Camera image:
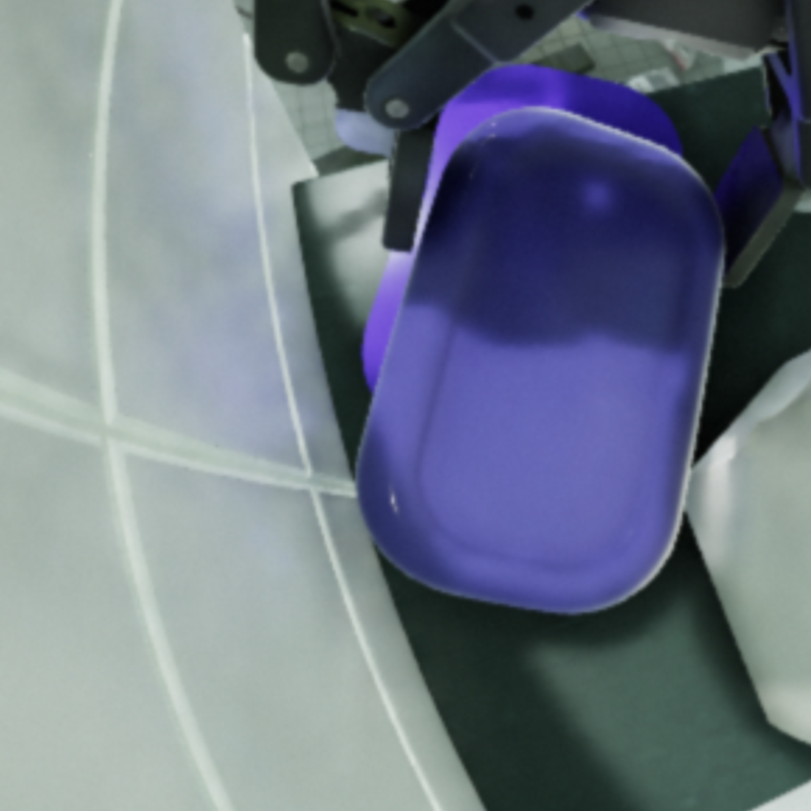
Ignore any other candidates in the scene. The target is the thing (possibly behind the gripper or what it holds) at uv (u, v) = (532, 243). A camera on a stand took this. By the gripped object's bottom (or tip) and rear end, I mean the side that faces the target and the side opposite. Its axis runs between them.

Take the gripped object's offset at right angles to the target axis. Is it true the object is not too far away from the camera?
Yes
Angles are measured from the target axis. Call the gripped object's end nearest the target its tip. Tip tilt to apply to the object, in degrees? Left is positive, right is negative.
-13.1°
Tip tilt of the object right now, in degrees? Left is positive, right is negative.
+13.1°
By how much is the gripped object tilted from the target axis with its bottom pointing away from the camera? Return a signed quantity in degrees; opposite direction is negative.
6.7
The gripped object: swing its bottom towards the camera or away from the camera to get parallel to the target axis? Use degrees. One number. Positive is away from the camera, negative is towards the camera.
-6.7
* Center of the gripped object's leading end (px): [556, 354]
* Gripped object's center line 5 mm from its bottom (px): [562, 351]
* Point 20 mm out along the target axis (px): [532, 210]
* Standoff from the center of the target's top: 17.4 mm
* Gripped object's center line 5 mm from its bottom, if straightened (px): [556, 348]
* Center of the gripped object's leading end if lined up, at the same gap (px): [532, 215]
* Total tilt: 14.7°
